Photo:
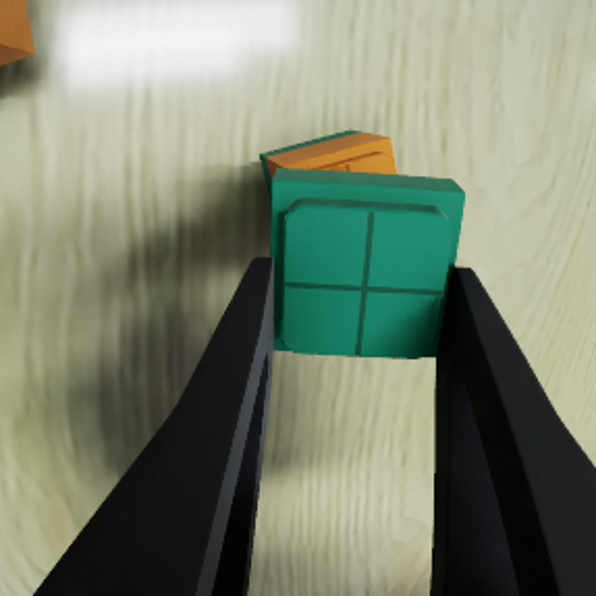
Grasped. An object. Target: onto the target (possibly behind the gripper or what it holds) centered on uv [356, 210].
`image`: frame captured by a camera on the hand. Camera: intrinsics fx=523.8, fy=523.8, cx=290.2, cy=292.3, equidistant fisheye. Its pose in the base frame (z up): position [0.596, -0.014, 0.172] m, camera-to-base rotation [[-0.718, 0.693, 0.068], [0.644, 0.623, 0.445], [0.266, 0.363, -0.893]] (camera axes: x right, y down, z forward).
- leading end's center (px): [359, 255]
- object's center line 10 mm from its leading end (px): [363, 277]
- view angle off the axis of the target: 26.0 degrees
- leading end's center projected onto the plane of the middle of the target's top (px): [298, 208]
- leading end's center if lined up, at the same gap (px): [433, 257]
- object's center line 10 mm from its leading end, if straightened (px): [382, 273]

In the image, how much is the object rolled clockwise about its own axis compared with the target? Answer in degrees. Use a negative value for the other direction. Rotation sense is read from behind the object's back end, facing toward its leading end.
14.7

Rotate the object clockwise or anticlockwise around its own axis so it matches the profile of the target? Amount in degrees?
anticlockwise, 14.7 degrees

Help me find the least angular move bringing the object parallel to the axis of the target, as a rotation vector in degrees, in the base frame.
[-10, -17, 0]

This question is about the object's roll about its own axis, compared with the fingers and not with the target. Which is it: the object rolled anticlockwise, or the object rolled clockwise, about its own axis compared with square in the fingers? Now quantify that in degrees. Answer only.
clockwise, 0.3 degrees

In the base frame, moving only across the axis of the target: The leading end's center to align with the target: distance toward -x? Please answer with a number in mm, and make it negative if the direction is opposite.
11

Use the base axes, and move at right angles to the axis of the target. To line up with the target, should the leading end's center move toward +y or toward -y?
+y

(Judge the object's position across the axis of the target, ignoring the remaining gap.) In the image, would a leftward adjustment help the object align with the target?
No

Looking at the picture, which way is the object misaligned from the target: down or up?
Up

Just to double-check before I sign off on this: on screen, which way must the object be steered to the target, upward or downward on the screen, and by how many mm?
Downward, 2 mm

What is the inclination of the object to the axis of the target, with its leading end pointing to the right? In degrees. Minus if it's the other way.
18.9

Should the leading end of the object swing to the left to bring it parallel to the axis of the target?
yes

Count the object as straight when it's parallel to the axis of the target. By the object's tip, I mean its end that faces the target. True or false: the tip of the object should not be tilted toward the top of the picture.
True

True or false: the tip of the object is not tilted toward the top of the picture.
False

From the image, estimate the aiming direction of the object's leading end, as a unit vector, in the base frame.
[-0.28, 0.17, -0.94]
